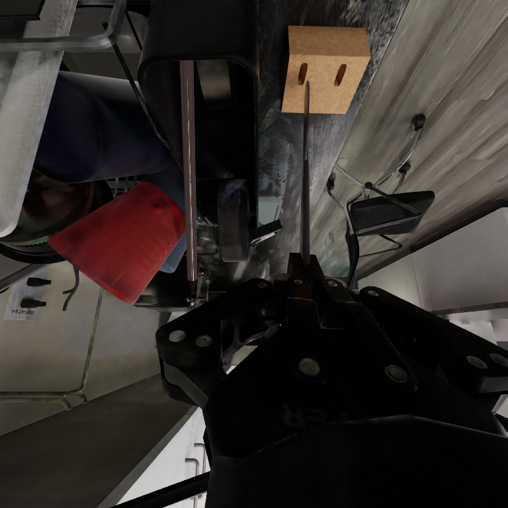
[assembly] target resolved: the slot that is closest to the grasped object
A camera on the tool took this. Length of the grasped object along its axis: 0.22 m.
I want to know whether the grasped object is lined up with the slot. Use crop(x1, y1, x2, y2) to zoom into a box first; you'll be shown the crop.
crop(250, 30, 370, 150)
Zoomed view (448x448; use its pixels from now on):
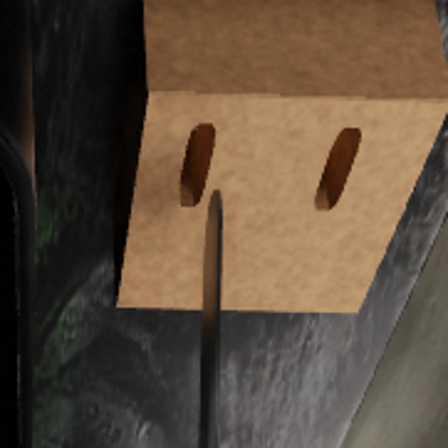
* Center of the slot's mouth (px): (196, 167)
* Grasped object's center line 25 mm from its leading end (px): (212, 264)
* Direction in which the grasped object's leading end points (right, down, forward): [0.10, -0.90, 0.43]
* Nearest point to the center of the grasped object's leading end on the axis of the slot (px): (198, 198)
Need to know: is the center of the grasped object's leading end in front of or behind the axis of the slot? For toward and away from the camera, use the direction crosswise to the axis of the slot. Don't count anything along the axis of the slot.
Behind
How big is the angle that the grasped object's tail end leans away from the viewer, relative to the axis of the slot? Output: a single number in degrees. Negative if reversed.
-9
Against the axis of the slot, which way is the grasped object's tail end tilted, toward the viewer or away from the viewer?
Toward
